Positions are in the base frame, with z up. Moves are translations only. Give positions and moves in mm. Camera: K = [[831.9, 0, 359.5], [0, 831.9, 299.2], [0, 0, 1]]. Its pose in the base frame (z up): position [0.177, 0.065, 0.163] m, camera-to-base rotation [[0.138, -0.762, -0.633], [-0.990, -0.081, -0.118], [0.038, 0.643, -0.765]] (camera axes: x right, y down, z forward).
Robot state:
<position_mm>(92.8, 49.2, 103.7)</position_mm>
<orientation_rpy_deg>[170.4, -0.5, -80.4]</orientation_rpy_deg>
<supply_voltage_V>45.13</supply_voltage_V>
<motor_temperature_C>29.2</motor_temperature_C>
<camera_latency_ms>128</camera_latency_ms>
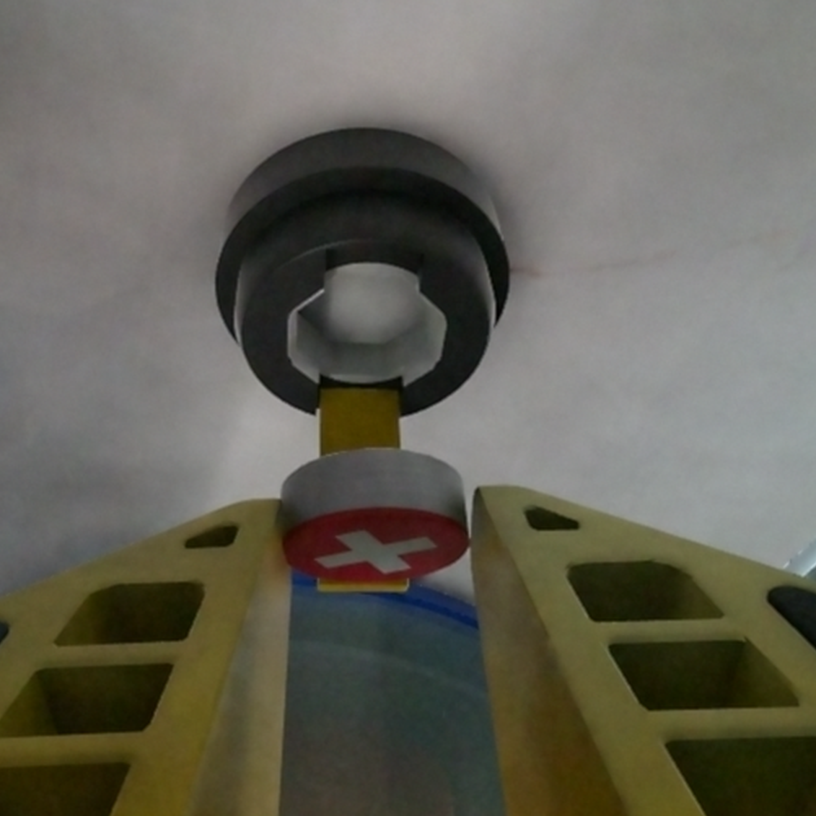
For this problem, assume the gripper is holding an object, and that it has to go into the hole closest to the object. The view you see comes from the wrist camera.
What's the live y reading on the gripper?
49.2

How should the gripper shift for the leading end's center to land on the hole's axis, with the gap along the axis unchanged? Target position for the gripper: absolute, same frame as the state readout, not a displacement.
(83.3, 46.7, 103.7)

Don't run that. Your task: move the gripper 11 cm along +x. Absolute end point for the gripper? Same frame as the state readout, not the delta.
(202.8, 49.2, 103.7)
